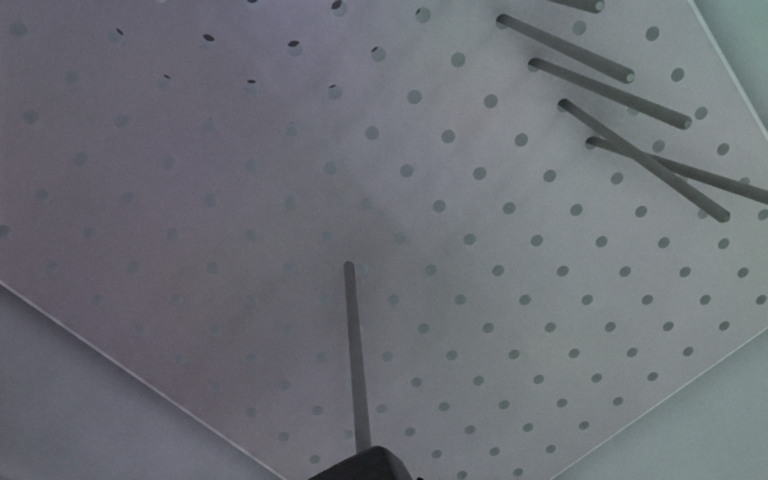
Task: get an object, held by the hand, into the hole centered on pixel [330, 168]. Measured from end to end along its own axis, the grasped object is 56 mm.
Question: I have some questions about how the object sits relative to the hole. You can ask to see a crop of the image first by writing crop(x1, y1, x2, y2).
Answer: crop(220, 150, 470, 400)
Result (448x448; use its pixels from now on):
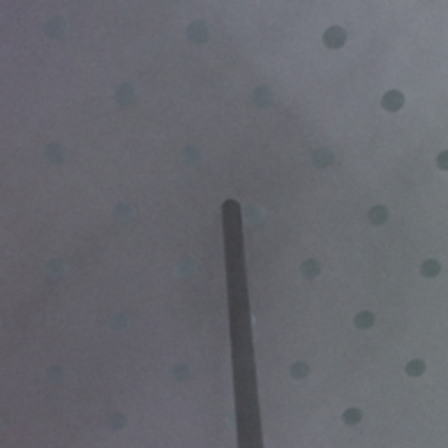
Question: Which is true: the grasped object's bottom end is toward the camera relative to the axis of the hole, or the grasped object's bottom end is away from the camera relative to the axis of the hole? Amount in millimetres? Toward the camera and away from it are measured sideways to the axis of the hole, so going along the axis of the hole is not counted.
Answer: Away, 8.6 mm
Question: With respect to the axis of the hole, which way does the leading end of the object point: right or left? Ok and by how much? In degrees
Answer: Right, 4.6°
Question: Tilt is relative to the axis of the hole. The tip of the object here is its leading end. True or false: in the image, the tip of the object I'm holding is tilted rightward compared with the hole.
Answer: True
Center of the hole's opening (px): (198, 32)
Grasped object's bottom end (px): (230, 204)
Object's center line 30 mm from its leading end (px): (248, 419)
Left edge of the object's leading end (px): (221, 206)
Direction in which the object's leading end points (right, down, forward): [-0.09, -0.45, 0.89]
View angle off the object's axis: 28.9°
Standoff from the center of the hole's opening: 20.6 mm
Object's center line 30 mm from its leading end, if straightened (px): (283, 413)
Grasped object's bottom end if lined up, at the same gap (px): (221, 116)
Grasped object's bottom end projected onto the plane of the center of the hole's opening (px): (206, 111)
